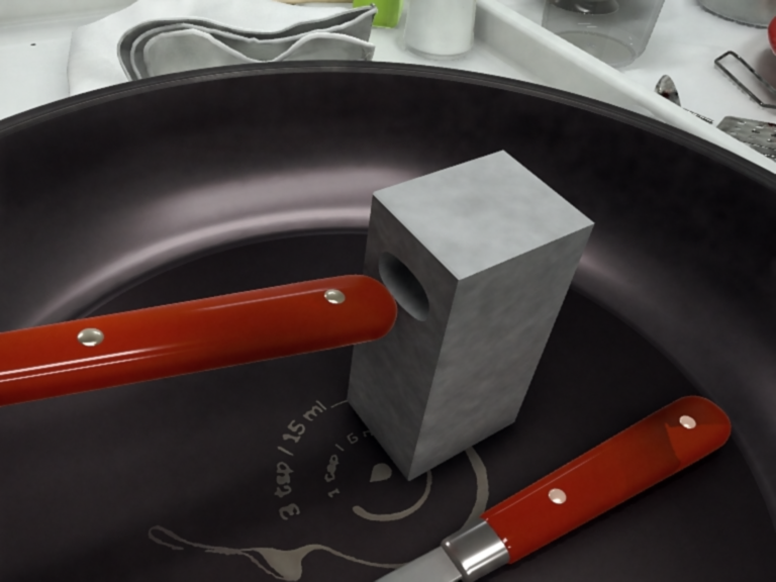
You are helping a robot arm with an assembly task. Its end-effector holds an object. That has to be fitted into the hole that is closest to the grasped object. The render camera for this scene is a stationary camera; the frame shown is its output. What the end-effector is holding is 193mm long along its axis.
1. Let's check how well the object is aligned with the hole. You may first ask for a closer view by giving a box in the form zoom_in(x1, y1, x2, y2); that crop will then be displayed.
zoom_in(170, 180, 510, 520)
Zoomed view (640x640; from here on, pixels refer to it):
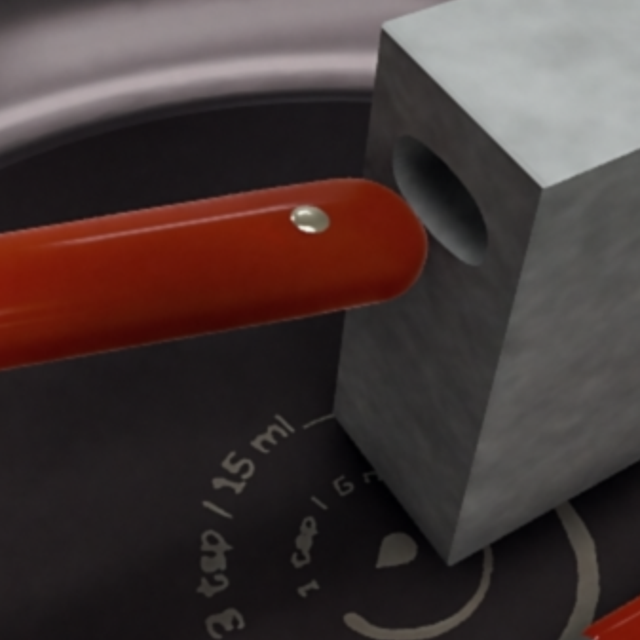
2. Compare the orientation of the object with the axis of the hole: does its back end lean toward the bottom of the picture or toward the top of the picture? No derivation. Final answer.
Up
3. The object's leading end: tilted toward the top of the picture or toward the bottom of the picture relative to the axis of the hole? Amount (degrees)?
10° down
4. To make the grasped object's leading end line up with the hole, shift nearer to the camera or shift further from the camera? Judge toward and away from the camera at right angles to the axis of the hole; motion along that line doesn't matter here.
Nearer
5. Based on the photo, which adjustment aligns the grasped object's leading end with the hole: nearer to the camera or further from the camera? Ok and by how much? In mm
3.1 mm nearer
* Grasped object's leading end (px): (417, 228)
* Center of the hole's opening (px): (438, 199)
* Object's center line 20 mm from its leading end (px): (271, 256)
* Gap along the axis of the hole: 2.6 mm
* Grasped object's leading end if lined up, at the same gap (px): (420, 206)
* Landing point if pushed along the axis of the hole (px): (434, 221)
